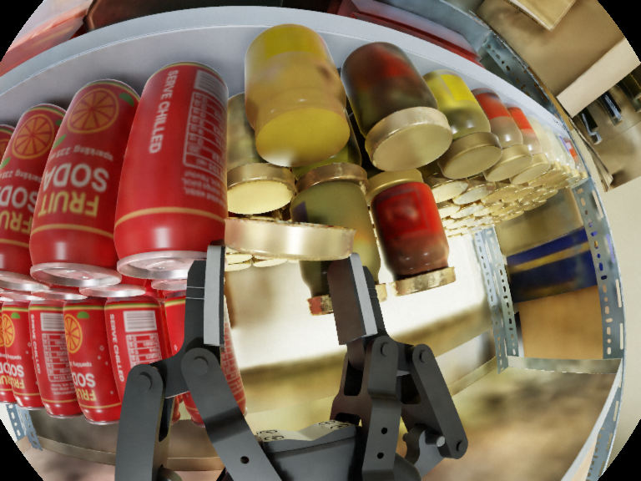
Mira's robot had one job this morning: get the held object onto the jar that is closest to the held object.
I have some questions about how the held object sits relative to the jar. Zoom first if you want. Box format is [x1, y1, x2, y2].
[140, 10, 420, 290]
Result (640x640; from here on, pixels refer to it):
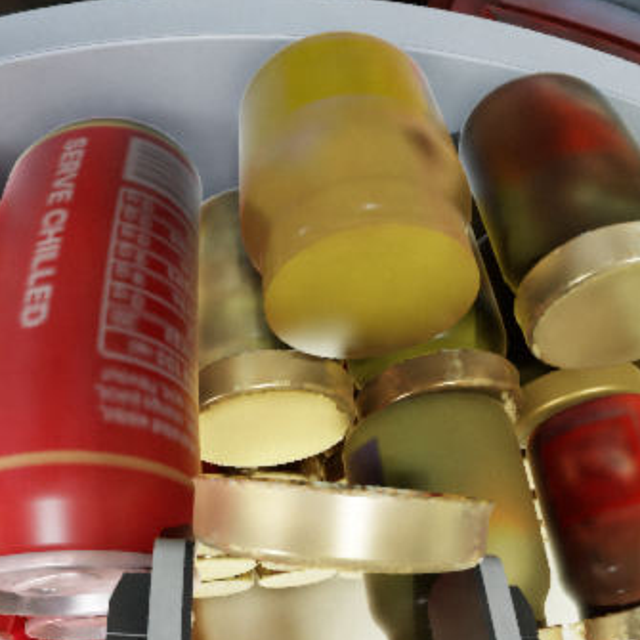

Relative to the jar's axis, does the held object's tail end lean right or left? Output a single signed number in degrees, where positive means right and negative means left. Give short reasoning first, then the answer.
Leading end at (343, 485)
10 mm back along its center line: (338, 544)
If it were straight, that would be at (353, 542)
The difference has a component of 15.8 px left
At about 5.94 px/mm, that's 15.8 / 5.94 = 2.7 mm
Its tail end leans asin(2.7 / 10) = 16° that way, so its leading end points right
=> -16

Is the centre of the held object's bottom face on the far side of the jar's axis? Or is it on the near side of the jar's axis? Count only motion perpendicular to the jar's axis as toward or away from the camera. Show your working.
Leading end at (343, 485), jar at (373, 300)
Gap along the axis ≈ 37.8 mm
Pushed straight on, it lands at (317, 307)
Its miss has a component of 3.7 px to the near side
Scale that way ≈ 2.98 px/mm
Offset = 3.7 / 2.98 = 1.2 mm
=> Near side

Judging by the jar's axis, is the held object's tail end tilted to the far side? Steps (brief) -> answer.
If it were straight, the held object would be seen about 71° from end-on
It's seen about 91° from end-on
Its tail end leans 91 - 71 = 20° to the far side, so its leading end points to the near side
=> Yes
